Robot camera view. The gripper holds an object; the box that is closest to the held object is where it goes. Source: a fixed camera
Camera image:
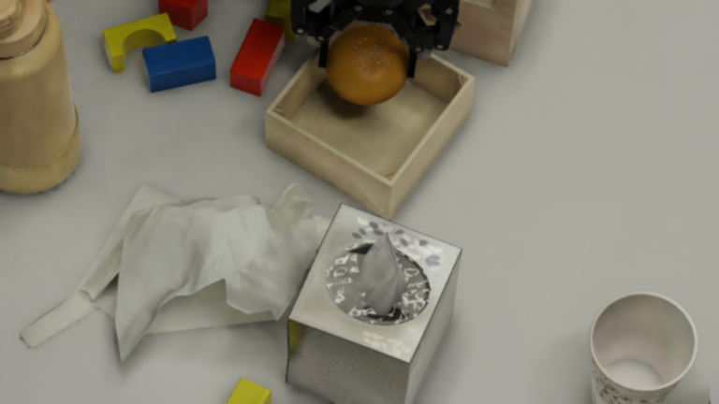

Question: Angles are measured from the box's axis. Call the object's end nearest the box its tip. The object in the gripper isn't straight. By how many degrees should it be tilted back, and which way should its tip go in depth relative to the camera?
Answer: 10°, tip toward the camera

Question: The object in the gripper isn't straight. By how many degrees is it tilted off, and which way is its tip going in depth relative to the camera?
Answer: 10°, tip away from the camera

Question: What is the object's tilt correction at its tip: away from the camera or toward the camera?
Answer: The tip needs 10° toward the camera.

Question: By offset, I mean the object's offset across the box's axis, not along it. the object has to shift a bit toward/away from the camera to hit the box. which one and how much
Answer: toward, 24 mm

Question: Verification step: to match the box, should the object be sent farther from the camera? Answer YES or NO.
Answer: NO

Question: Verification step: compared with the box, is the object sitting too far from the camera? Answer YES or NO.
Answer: YES

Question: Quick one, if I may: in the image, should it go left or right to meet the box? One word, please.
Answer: right

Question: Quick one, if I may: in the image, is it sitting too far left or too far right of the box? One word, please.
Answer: left

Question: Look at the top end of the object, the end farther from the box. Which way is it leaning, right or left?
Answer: Right

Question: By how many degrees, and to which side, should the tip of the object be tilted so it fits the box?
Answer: 2° to the right

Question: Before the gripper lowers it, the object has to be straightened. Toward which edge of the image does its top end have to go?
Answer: Left
